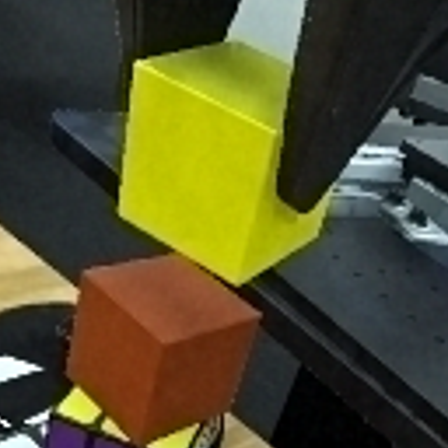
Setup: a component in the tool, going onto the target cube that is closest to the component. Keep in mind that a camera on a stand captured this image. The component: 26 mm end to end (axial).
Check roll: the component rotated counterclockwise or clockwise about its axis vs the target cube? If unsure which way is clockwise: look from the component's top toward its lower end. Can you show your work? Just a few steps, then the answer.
Across its lower end, its midline runs from (165, 195) to (280, 261)
Matched to the target cube, that would run from (174, 192) to (271, 265)
So it's rolled about 11° counterclockwise
Answer: counterclockwise
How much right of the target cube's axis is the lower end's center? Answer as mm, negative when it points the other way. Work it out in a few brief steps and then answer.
Lower end at (221, 227), target cube at (174, 292)
Gap along the axis ≈ 17.9 mm
Pushed straight on, it lands at (197, 313)
Its miss has a component of 27.5 px right
Scale that way ≈ 5.27 px/mm
Offset = 27.5 / 5.27 = 5.2 mm
Answer: 5.2
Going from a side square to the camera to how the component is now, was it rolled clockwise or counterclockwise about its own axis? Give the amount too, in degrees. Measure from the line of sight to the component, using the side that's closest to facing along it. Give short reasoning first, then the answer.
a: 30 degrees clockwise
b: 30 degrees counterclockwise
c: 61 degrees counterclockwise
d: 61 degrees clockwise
Across its lower end, its midline runs from (165, 195) to (280, 261)
Square to the camera, that would run from (148, 210) to (292, 244)
So it's rolled about 30° clockwise
Answer: a
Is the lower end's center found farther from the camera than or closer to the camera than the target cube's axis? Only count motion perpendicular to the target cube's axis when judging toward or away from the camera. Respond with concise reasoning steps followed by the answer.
Lower end at (221, 227), target cube at (174, 292)
Gap along the axis ≈ 17.9 mm
Pushed straight on, it lands at (197, 313)
Its miss has a component of 14.0 px closer to the camera
Scale that way ≈ 2.61 px/mm
Offset = 14.0 / 2.61 = 5.4 mm
Answer: closer
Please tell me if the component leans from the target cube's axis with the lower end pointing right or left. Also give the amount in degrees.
3 degrees right
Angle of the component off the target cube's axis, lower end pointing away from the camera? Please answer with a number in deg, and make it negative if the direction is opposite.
6
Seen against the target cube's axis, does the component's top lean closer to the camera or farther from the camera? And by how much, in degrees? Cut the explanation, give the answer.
6 degrees closer
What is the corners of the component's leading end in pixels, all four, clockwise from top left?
(115, 216), (207, 177), (318, 237), (237, 289)
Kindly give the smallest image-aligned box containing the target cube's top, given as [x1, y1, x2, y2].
[79, 251, 264, 343]
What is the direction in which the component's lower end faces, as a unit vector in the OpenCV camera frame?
[-0.21, 0.72, 0.66]
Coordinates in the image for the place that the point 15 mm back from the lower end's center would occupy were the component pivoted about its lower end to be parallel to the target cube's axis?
(244, 143)
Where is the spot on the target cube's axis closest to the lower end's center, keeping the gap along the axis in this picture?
(195, 207)
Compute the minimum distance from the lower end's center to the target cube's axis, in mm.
7.5
